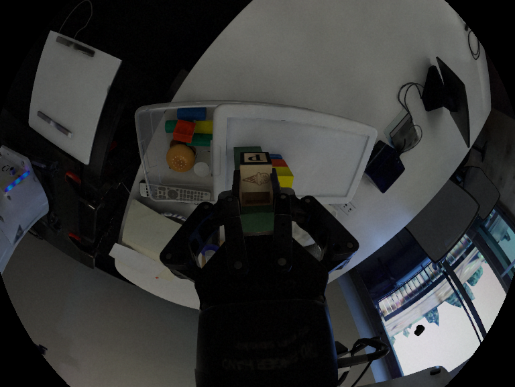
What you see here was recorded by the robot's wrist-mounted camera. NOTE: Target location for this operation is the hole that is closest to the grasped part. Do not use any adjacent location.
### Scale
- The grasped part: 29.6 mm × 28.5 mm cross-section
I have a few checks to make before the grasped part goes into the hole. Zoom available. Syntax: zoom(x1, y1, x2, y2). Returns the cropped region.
zoom(200, 110, 300, 210)
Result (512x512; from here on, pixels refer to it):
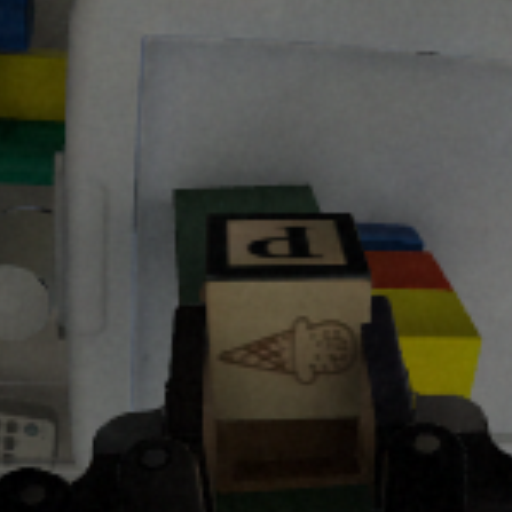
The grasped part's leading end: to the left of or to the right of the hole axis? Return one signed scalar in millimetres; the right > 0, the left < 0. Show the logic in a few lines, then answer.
Leading end at [283, 380], hole at [301, 432]
Gap along the axis ≈ 13.0 mm
Pushed straight in, it lands at [282, 432]
Its miss has a component of 19.1 px to the left
Scale that way ≈ 4.75 px/mm
Offset = 19.1 / 4.75 = 4.0 mm
So: -4.0
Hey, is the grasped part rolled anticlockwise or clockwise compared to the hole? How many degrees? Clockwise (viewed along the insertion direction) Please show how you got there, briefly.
Across its leading end, its midline runs from [210, 382] to [355, 379]
Matched to the hole, that would run from [210, 384] to [354, 376]
So it's rolled about 4° clockwise
So: 4° clockwise
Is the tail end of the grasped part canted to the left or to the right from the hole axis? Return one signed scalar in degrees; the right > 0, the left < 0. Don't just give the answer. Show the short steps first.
Leading end at [283, 380]
30 mm back along its center line: [285, 246]
If it were straight, that would be at [285, 245]
The difference has a component of 0.2 px to the right
At about 5.36 px/mm, that's 0.2 / 5.36 = 0.0 mm
Its tail end leans asin(0.0 / 30) = 0° that way
So: 0
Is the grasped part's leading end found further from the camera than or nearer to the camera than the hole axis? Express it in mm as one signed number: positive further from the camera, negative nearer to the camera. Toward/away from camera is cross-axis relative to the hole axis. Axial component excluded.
-0.2
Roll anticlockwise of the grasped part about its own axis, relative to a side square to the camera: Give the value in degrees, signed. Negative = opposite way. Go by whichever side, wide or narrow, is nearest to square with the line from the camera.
4
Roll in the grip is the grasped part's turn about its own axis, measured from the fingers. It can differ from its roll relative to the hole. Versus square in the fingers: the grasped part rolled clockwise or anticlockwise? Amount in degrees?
2° anticlockwise
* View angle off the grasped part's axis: 57°
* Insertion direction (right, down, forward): [-0.02, 0.82, 0.58]
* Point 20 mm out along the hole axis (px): [303, 350]
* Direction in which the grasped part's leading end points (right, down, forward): [-0.02, 0.81, 0.58]
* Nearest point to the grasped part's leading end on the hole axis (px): [302, 380]
